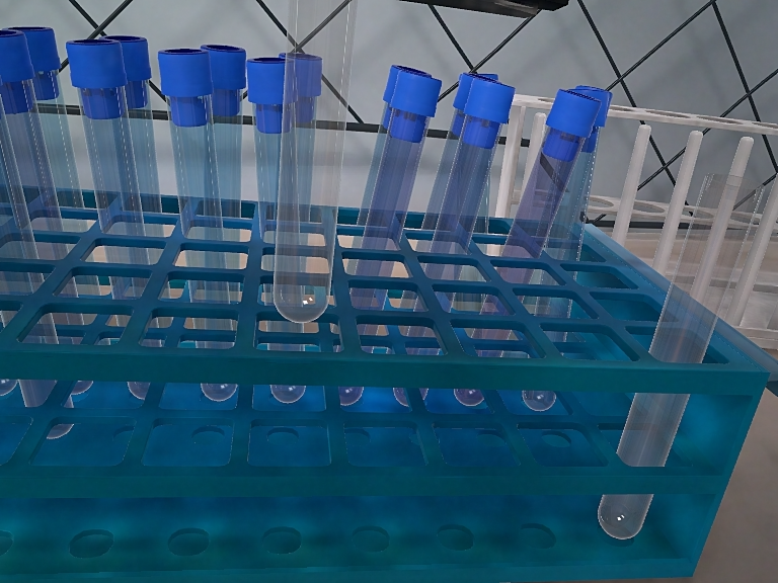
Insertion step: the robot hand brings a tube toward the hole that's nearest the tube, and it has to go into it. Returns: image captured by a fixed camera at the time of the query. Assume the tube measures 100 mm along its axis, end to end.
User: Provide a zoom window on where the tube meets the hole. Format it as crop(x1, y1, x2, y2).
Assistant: crop(190, 70, 500, 380)
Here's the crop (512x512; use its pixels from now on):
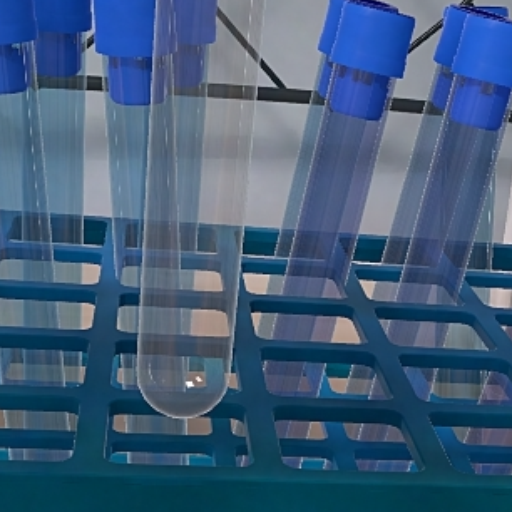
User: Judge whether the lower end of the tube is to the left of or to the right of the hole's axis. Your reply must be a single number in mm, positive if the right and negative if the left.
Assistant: 0.1
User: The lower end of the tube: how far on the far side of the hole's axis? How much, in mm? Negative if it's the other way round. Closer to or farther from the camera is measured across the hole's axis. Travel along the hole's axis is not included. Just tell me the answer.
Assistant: -2.9
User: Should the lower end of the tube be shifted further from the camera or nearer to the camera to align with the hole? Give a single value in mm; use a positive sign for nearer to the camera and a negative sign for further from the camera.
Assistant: -2.9
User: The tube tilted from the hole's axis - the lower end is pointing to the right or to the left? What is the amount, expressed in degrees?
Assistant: 0.6 degrees left
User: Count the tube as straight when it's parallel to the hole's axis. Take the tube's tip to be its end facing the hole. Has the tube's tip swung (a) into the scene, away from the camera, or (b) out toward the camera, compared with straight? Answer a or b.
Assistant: a
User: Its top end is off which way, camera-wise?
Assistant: Toward the camera.
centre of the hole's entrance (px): (178, 431)
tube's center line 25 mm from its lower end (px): (194, 229)
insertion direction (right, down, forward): [-0.11, 0.92, 0.39]
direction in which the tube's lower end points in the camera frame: [-0.12, 0.89, 0.44]
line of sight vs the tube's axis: 60.8 degrees
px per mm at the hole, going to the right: 7.6
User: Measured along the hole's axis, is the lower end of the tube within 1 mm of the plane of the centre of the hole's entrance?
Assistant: no
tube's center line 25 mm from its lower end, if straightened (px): (192, 225)
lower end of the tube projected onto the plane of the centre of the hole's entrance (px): (178, 441)
